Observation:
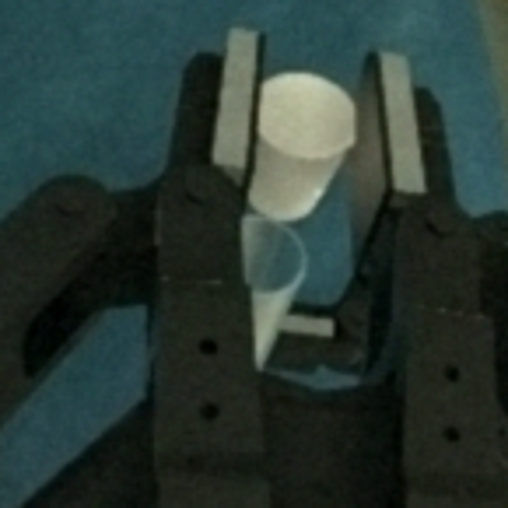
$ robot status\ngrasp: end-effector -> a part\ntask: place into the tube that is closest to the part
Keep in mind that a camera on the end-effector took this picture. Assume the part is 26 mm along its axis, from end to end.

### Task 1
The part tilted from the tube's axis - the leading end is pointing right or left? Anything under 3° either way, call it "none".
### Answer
none
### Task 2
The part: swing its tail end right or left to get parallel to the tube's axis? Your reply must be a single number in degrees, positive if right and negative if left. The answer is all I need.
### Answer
1
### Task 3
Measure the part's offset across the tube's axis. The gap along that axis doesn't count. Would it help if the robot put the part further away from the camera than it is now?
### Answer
No
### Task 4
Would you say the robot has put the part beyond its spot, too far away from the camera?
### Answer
Yes
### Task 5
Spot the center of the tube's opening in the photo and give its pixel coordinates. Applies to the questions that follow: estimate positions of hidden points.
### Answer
(259, 253)
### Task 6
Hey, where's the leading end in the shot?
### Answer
(280, 191)
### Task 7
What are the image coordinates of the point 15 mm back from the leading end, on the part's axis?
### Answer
(294, 148)
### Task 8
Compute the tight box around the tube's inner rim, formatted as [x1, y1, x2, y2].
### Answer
[217, 218, 301, 290]
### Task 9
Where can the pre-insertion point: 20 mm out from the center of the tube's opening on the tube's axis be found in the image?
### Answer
(278, 201)
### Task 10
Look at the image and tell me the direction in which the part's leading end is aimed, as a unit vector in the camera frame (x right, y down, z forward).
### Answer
[-0.18, 0.65, 0.74]
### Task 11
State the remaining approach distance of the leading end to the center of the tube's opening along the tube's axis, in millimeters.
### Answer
15.1 mm
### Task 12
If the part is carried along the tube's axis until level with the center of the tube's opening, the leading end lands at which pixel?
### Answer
(266, 230)
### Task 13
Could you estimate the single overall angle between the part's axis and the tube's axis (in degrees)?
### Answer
2
